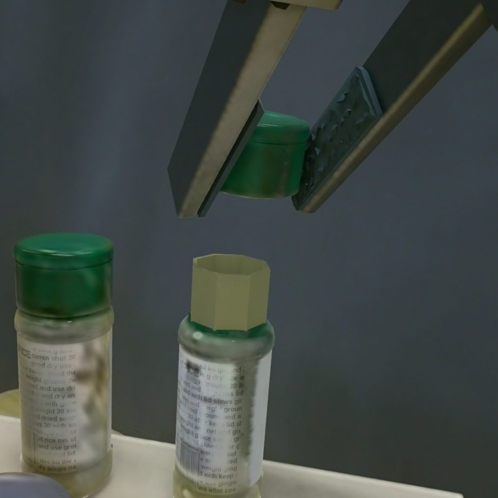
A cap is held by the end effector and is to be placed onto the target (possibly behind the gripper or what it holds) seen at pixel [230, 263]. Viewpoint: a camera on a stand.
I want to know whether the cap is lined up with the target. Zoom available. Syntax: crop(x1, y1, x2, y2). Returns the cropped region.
crop(140, 30, 410, 300)
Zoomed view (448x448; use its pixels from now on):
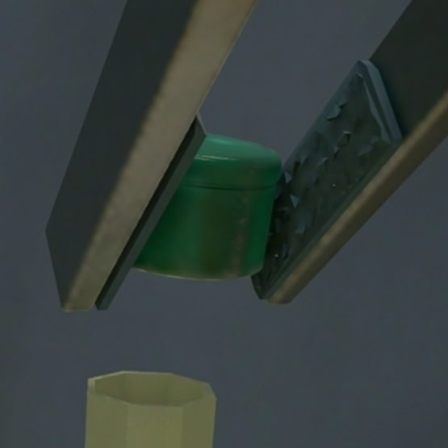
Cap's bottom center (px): [179, 255]
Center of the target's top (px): [150, 387]
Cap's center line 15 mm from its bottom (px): [189, 182]
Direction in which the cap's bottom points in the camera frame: [-0.13, 0.92, 0.37]
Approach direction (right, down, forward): [-0.06, 0.97, 0.24]
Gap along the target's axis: 29 mm
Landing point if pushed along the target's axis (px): [170, 392]

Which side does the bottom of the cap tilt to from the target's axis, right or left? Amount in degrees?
Left, 4°

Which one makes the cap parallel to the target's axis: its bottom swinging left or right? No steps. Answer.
Right

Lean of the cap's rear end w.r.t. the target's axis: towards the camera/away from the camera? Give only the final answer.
Towards

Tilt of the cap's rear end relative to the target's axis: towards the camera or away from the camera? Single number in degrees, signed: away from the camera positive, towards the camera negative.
-8

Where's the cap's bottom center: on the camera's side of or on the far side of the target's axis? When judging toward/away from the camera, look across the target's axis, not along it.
Camera's side
